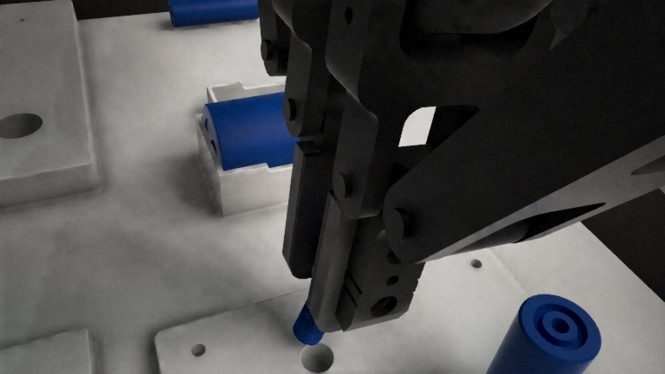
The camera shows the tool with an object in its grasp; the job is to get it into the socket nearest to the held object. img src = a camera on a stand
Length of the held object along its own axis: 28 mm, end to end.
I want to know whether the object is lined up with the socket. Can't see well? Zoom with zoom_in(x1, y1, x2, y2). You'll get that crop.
zoom_in(240, 274, 340, 374)
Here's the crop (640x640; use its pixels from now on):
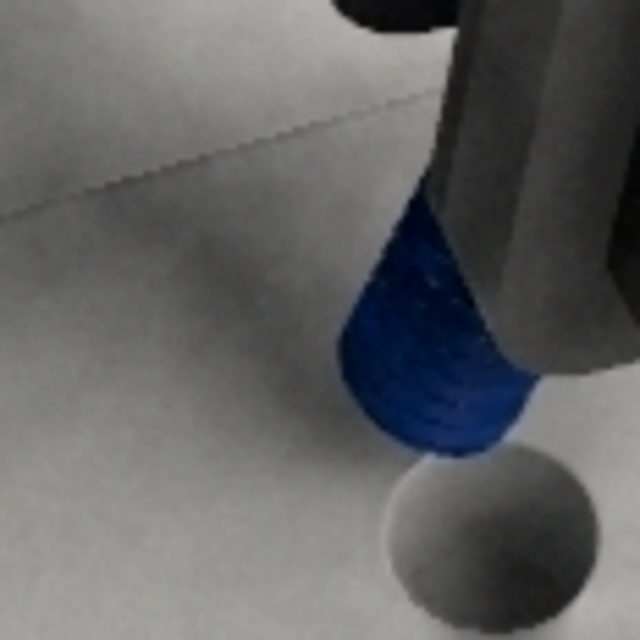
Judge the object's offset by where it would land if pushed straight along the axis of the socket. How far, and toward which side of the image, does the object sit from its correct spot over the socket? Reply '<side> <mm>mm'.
left 3.3mm
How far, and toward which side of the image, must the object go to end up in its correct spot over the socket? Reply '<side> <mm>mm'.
right 3.3mm
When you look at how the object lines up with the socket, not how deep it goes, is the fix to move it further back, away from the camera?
No
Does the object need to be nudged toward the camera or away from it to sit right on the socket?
Toward it
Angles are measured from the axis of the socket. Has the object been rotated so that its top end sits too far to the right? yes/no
yes
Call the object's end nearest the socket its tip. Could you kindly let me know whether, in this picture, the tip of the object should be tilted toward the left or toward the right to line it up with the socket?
The tip should be tilted toward the right.
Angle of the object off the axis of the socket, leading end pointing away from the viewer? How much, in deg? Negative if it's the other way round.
-12
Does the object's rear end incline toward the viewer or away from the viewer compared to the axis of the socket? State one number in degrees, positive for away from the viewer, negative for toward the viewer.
12
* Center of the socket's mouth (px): (491, 532)
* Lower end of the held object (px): (424, 384)
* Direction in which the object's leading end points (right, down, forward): [-0.38, 0.80, 0.46]
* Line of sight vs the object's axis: 47 deg
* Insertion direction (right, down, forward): [-0.07, 0.75, 0.66]
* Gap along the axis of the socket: 5.5 mm
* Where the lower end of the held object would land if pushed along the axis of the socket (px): (419, 455)
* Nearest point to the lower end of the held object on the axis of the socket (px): (498, 461)
